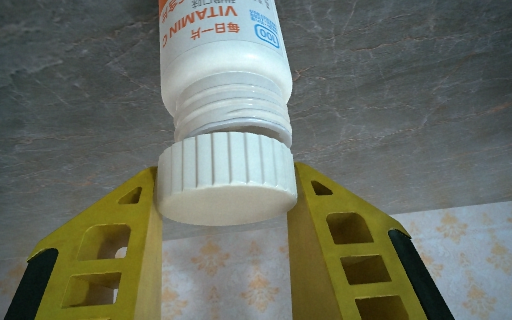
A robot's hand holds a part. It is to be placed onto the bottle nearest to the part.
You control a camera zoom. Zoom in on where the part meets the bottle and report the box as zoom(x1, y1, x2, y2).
zoom(60, 60, 320, 320)
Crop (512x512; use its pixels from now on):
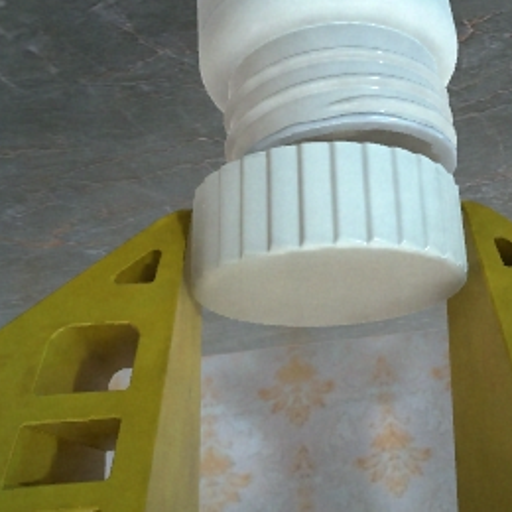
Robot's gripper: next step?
Tilt the part's rear end 4 degrees right, pivoting on its leading end. Shift the part 3 mm right and 3 mm to the near side. Then guide it straight on.
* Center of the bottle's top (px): [345, 180]
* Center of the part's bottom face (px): [328, 204]
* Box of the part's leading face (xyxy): [194, 141, 457, 249]
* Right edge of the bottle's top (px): [458, 167]
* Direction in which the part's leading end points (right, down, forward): [-0.08, -0.91, 0.41]
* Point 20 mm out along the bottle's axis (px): [361, 302]
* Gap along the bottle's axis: 3 mm
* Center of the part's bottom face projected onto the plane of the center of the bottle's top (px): [326, 190]
